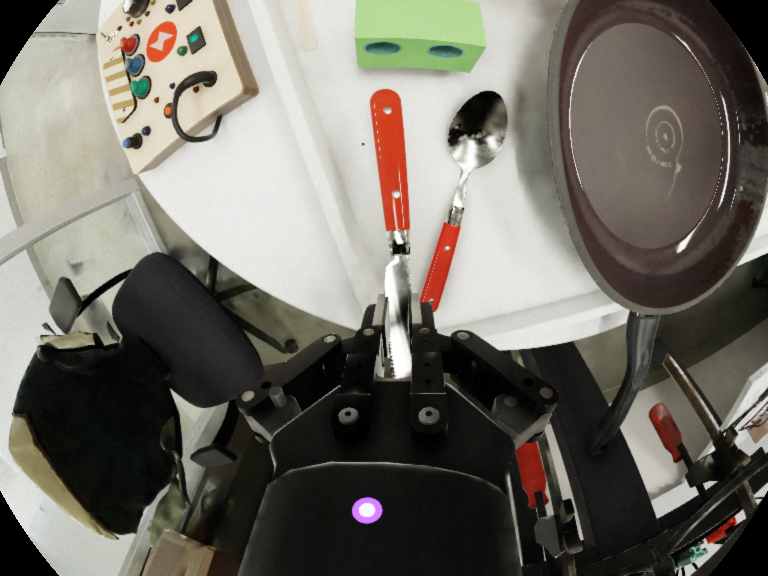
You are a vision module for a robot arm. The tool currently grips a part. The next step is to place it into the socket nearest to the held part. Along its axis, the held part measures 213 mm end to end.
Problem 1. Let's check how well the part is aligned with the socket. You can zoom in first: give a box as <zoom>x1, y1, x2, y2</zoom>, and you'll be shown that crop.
<zoom>320, 30, 510, 220</zoom>
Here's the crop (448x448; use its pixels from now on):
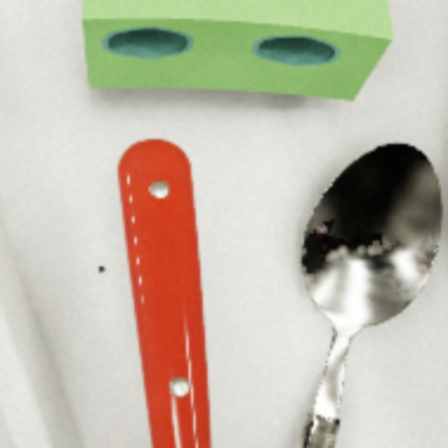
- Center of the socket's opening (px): (147, 43)
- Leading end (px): (151, 140)
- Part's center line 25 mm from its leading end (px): (160, 226)
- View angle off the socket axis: 55°
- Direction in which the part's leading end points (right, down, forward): [-0.09, -0.97, -0.21]
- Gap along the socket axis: 24 mm
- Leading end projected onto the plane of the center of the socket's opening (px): (149, 67)
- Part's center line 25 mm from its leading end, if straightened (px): (152, 226)
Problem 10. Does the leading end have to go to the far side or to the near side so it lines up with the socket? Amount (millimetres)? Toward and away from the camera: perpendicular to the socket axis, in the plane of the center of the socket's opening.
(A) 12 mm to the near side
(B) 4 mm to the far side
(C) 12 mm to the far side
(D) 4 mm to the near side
A
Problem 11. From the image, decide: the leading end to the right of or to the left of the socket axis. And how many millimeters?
0 mm
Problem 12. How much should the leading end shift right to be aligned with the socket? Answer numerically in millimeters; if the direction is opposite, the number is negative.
0
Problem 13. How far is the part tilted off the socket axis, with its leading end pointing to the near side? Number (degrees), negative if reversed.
+1
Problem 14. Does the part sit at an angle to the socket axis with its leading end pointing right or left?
Left
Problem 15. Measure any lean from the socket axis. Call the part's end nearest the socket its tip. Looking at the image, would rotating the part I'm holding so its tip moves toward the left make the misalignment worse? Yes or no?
Yes
